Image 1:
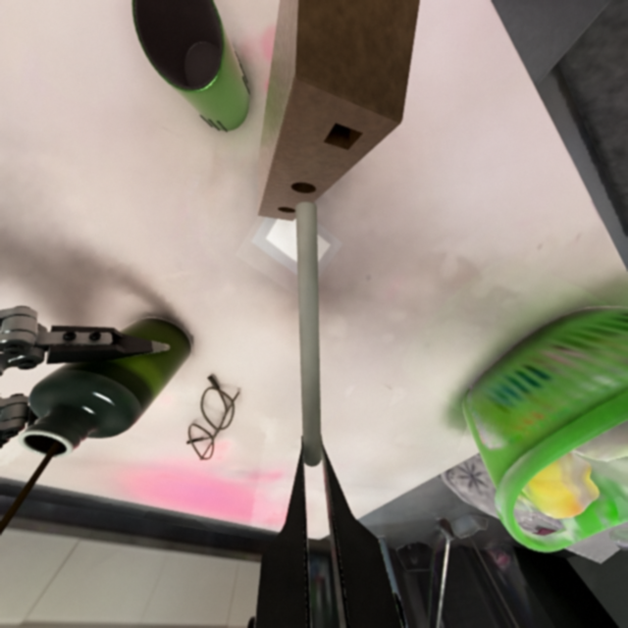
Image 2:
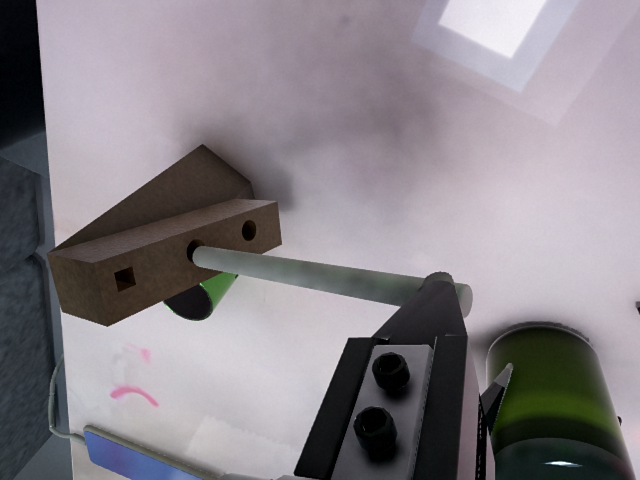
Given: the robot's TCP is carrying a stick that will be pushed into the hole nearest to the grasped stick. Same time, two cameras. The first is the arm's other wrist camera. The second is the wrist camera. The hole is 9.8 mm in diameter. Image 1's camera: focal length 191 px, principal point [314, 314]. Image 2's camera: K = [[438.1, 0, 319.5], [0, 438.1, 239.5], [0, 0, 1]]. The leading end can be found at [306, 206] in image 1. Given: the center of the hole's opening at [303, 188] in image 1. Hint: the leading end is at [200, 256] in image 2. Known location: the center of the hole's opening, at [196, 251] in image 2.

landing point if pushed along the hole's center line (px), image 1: [307, 183]
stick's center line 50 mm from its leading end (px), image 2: [295, 272]
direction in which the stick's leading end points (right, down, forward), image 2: [-0.76, -0.07, 0.65]
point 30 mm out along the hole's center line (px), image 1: [299, 267]

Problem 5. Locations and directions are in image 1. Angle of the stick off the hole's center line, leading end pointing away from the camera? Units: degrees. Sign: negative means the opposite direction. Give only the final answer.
7
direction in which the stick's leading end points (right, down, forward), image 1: [-0.02, -0.99, -0.11]

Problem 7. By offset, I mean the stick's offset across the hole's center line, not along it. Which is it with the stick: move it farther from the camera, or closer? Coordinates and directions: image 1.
Move it farther from the camera, 4.3 mm.
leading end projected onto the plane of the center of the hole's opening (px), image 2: [187, 254]

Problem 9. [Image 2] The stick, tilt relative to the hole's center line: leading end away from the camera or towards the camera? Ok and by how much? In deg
away, 8 degrees

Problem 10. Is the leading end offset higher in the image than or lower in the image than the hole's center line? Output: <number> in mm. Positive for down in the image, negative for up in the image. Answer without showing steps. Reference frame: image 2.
1.7
